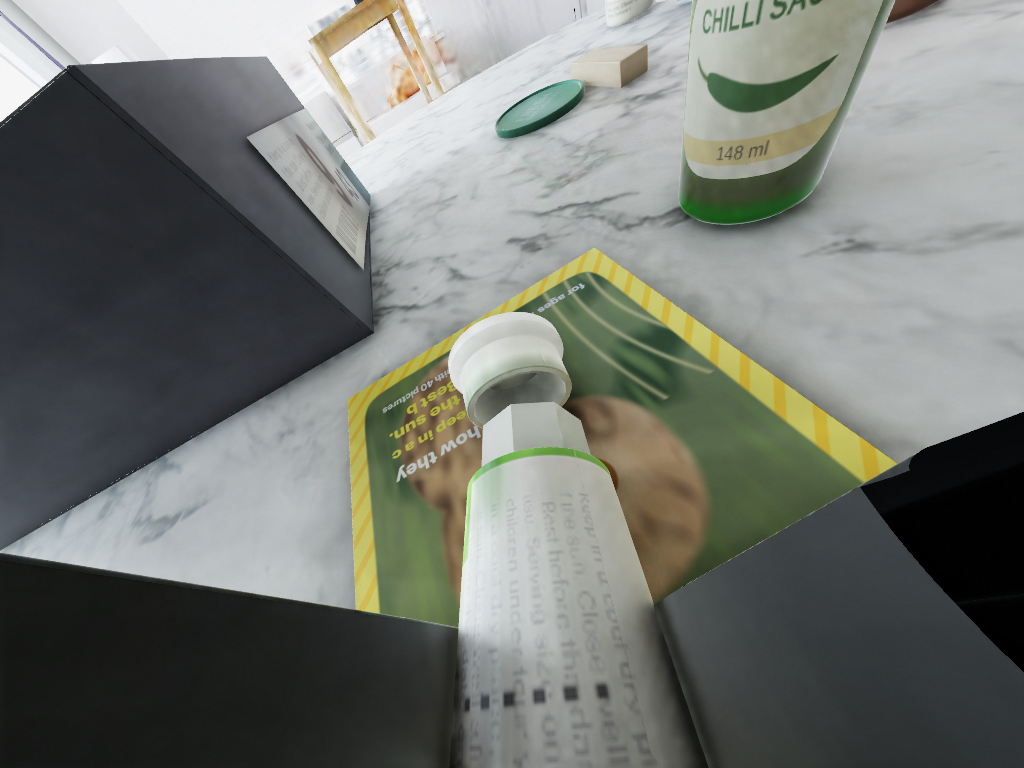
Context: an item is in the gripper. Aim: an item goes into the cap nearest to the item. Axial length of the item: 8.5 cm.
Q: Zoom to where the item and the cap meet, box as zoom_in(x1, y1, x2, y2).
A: zoom_in(150, 198, 720, 768)
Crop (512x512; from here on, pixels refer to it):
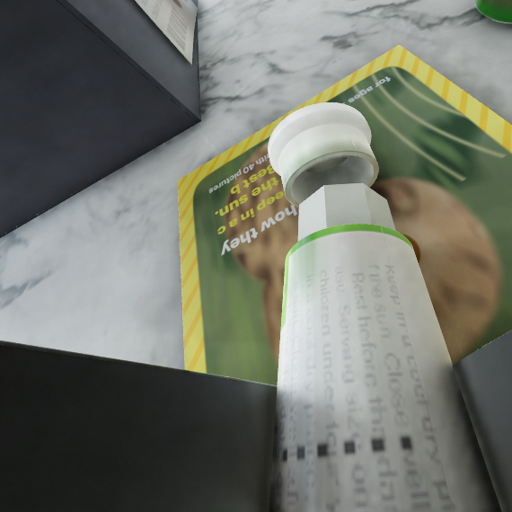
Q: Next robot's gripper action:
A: Tilt the item's back end 9° to the right and 13° further from the camera, pivoting on its leading end. Shift the item 2.5 mm further from the camera. Then slide it straight in.
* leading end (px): (342, 213)
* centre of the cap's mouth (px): (333, 184)
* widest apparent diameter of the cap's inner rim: 85 px
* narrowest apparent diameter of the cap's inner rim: 46 px
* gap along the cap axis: 11.3 mm
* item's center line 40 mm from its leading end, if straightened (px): (409, 411)
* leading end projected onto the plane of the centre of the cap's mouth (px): (331, 179)
